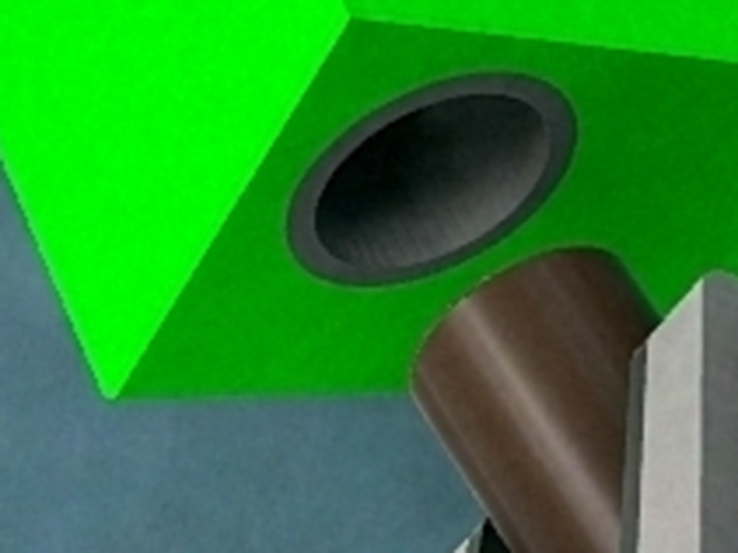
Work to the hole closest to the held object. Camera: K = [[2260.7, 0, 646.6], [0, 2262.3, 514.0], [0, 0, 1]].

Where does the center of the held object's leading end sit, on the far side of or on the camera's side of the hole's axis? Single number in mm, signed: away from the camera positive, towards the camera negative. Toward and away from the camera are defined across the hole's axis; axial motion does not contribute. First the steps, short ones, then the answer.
Leading end at (519, 331), hole at (434, 184)
Gap along the axis ≈ 13.2 mm
Pushed straight in, it lands at (435, 174)
Its miss has a component of 8.2 px towards the camera
Scale that way ≈ 8.6 px/mm
Offset = 8.2 / 8.6 = 1.0 mm
Answer: -1.0
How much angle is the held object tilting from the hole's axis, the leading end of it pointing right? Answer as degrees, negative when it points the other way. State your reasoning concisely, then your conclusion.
Leading end at (519, 331)
10 mm back along its center line: (597, 451)
If it were straight, that would be at (587, 458)
The difference has a component of 12.2 px right
At about 16.44 px/mm, that's 12.2 / 16.44 = 0.7 mm
Its rear end leans asin(0.7 / 10) = 4° that way, so its leading end points left
Answer: -4
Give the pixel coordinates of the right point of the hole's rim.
(547, 124)
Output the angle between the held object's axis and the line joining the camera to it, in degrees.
60 degrees
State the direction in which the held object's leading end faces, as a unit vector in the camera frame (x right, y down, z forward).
[-0.50, -0.77, 0.40]
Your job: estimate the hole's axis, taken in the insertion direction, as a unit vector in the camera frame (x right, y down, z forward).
[-0.44, -0.81, 0.40]
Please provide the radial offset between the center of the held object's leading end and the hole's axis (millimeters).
1.0 mm
